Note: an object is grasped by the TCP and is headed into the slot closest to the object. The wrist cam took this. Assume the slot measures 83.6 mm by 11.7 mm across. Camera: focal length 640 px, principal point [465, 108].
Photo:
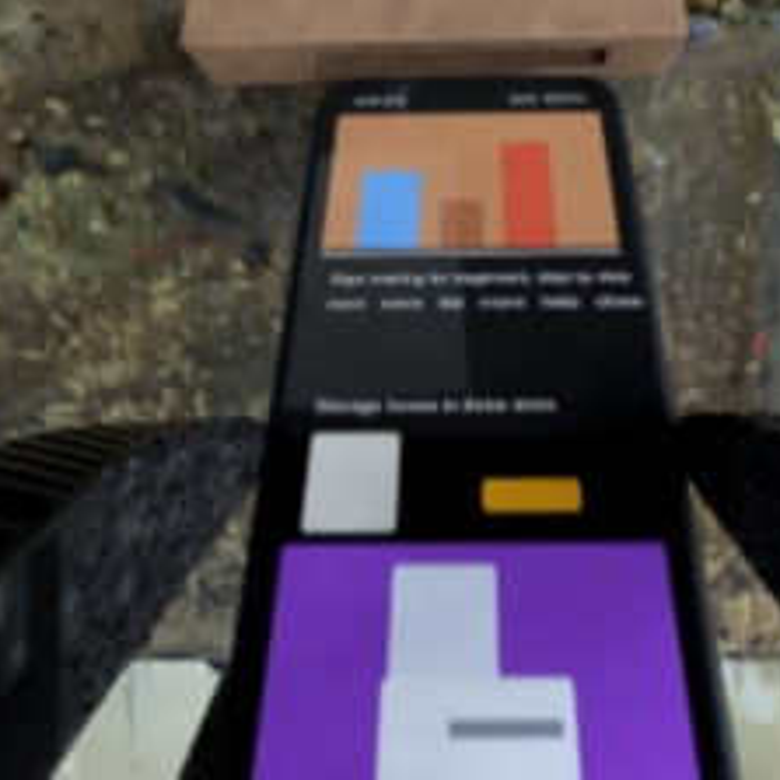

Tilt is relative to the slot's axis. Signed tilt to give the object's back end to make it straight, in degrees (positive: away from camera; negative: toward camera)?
+12.5°
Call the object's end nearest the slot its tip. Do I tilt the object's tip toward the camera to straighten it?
Yes.
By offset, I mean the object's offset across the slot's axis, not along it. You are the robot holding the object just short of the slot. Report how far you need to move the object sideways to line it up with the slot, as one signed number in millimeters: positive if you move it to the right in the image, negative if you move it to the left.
-2.6 mm
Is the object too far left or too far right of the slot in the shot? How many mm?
Right, 2.6 mm
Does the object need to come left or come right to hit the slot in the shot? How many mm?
Left, 2.6 mm
